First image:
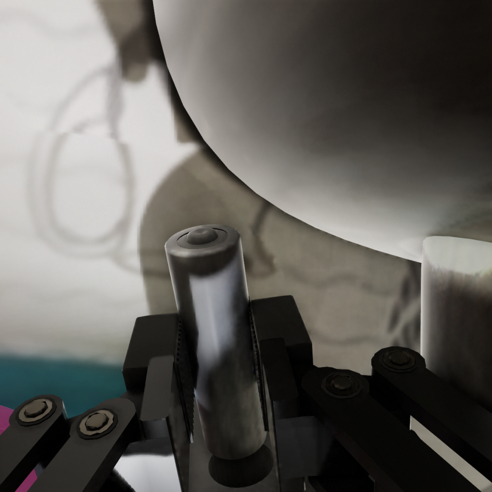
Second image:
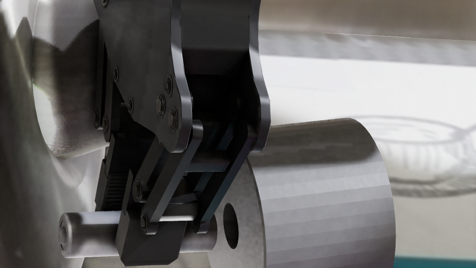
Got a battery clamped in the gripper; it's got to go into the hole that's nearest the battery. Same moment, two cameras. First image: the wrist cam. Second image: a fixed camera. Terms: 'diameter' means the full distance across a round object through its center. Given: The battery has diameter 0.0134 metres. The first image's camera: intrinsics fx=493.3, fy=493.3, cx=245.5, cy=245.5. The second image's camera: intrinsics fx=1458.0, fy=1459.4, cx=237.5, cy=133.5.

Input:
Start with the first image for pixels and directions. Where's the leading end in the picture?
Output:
(235, 436)
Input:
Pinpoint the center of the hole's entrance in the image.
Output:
(241, 462)
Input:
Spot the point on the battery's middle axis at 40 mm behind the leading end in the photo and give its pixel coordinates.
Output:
(207, 271)
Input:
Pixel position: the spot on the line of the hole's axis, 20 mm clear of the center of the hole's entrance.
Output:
(230, 383)
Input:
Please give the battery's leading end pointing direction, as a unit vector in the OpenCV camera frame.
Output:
[0.12, 0.91, 0.41]
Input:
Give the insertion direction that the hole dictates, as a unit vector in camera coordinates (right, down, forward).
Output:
[0.11, 0.95, 0.30]
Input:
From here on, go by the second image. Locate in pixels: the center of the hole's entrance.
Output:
(230, 225)
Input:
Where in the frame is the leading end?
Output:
(209, 229)
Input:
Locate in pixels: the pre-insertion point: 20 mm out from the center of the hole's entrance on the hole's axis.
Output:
(169, 233)
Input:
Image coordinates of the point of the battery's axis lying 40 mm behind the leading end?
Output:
(85, 234)
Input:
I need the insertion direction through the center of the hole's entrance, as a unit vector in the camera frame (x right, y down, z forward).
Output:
[0.94, -0.10, 0.32]
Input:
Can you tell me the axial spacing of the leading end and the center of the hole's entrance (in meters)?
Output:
0.0069 m
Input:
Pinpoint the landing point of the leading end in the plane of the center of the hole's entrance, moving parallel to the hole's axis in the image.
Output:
(231, 226)
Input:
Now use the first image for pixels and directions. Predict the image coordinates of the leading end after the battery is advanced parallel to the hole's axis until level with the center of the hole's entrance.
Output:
(239, 462)
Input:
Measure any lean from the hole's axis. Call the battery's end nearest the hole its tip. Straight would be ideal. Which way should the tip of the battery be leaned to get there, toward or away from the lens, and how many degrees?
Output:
Toward the lens, 6°
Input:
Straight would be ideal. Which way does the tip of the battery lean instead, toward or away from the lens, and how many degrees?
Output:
Away from the lens, 6°
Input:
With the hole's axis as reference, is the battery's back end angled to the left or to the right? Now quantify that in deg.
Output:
Left, 1°
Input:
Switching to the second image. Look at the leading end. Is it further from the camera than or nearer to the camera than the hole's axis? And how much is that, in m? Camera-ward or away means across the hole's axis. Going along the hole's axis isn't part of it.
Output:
Nearer, 0.0003 m
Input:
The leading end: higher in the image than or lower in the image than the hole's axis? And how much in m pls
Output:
Lower, 0.0002 m
